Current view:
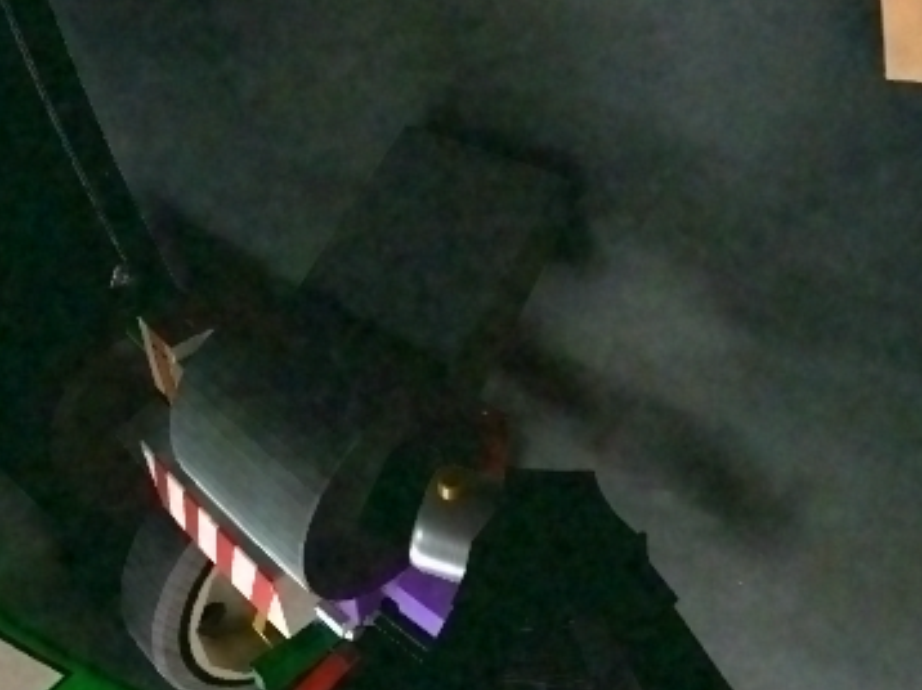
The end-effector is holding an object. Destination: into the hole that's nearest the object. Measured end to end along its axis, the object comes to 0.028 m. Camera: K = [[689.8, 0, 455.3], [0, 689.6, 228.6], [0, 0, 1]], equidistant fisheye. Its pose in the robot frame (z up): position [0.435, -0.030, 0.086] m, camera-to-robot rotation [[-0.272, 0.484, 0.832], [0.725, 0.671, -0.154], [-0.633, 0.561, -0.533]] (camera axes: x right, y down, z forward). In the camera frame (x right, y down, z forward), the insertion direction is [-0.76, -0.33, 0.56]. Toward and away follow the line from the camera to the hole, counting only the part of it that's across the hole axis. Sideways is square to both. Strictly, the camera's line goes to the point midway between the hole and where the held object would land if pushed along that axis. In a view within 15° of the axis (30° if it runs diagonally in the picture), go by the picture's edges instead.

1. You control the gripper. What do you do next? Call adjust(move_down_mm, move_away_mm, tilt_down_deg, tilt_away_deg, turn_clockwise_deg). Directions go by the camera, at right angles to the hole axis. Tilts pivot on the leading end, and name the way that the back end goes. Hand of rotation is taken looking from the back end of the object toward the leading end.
adjust(0.3, 0.1, 18, -13, 0)
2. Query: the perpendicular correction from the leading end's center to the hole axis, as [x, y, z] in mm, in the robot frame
[0.1, 0.1, 0.2]
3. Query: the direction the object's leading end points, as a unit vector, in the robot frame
[0.37, -0.86, 0.35]
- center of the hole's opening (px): (402, 498)
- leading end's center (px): (427, 514)
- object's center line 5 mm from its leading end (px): (455, 523)
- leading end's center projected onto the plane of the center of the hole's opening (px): (403, 497)
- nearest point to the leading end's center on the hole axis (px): (427, 516)
